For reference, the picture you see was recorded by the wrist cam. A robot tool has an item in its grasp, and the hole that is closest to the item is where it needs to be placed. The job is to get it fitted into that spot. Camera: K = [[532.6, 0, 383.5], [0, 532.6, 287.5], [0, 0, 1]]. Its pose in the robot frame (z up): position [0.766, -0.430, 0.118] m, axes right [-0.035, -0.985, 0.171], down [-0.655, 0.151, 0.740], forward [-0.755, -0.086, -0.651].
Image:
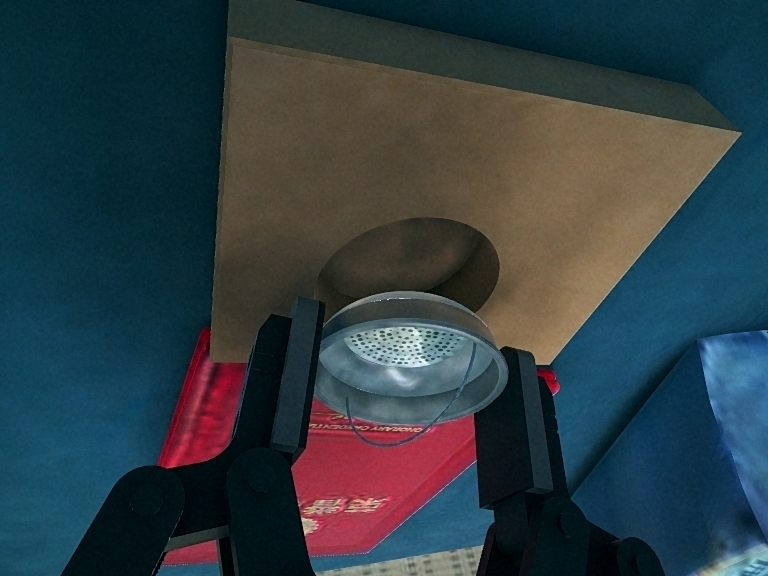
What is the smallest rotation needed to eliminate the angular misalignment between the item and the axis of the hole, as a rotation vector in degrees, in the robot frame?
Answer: [11, 1, 0]
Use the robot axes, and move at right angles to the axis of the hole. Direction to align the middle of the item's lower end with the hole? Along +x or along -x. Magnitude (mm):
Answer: 5 mm +x
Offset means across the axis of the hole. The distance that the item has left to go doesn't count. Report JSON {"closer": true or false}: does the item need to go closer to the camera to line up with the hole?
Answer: {"closer": true}
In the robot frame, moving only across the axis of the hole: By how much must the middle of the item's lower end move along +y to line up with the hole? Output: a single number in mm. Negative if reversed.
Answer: -3
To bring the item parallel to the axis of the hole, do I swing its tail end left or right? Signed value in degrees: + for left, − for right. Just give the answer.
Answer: -11
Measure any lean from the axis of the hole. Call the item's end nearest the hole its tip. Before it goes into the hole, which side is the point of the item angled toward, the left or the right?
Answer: It's angled toward the right.
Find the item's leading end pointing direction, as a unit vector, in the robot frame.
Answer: [0.02, -0.20, -0.98]
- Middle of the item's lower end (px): [405, 333]
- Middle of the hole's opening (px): [408, 289]
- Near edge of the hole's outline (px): [391, 222]
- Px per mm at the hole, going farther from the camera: 2.3
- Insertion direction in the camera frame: [-0.17, -0.74, 0.65]
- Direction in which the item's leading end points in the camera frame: [0.02, -0.77, 0.64]
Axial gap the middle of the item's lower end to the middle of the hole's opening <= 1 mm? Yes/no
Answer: No
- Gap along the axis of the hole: 11 mm
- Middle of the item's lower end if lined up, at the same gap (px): [416, 319]
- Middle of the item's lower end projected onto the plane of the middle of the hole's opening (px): [397, 302]
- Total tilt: 11 degrees
